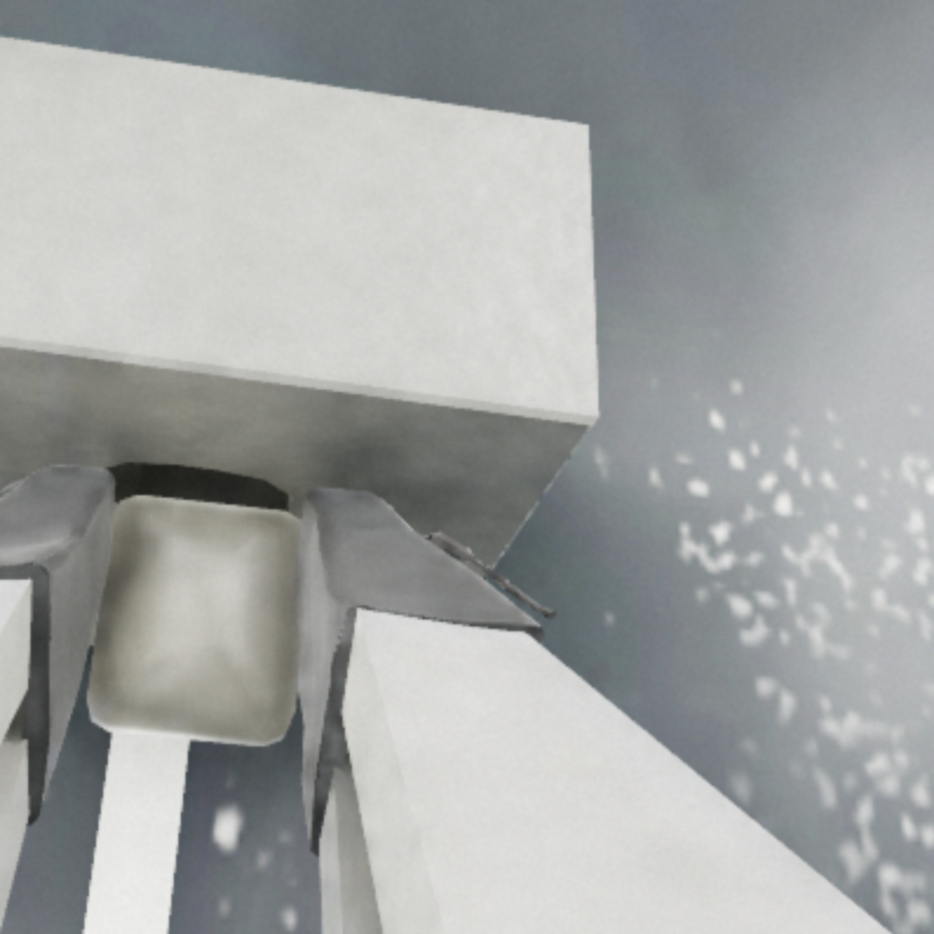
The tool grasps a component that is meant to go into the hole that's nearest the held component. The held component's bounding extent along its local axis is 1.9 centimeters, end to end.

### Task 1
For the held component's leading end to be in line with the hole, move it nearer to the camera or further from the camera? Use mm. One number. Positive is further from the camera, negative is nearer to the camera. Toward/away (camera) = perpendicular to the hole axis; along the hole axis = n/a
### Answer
+0.3

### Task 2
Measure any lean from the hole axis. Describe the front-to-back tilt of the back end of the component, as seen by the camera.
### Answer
Leaning away from the camera

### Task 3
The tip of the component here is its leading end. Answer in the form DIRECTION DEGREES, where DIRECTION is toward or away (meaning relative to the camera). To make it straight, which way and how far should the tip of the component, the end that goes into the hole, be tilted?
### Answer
away 3

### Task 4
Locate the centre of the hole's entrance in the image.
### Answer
(191, 494)

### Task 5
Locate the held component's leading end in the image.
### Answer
(210, 510)

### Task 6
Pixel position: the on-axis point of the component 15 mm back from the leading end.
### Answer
(193, 682)

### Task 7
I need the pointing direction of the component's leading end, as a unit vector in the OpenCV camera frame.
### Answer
[0.06, -0.84, 0.54]

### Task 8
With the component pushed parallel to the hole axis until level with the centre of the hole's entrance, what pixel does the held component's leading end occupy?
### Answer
(212, 495)
